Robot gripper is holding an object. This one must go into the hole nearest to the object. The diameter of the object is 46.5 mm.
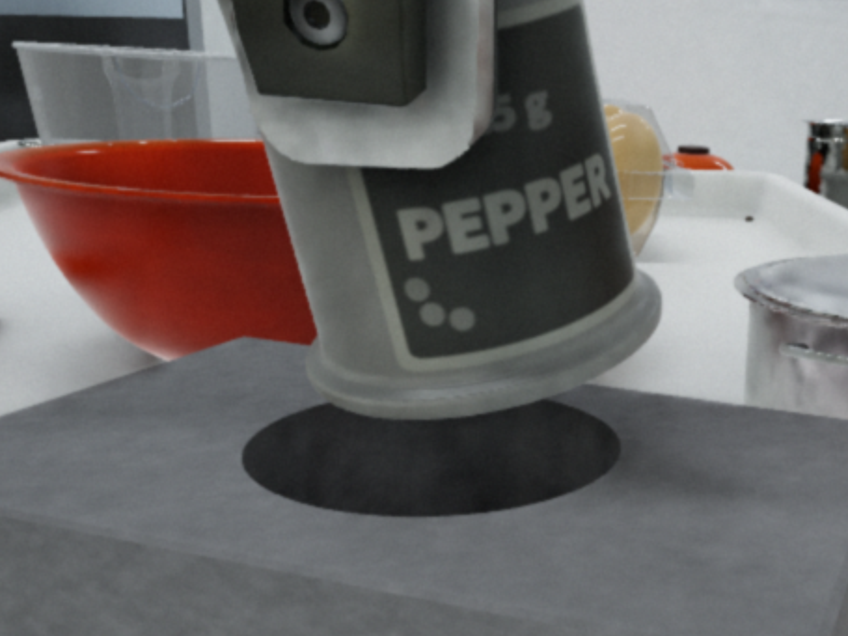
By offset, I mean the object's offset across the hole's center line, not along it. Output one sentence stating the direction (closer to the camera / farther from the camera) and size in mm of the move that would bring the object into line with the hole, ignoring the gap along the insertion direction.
Move it 3.1 mm closer to the camera.
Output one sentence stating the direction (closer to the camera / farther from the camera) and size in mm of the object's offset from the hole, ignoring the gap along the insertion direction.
The object is 3.1 mm farther from the camera.
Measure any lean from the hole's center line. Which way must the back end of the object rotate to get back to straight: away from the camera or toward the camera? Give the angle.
Away from the camera, 8°
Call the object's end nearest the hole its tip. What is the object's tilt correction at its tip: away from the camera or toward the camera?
The tip needs 8° toward the camera.
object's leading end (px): [490, 337]
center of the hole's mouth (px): [439, 443]
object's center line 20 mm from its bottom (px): [454, 189]
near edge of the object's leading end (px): [502, 413]
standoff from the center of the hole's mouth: 13.6 mm
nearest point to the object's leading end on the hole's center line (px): [436, 343]
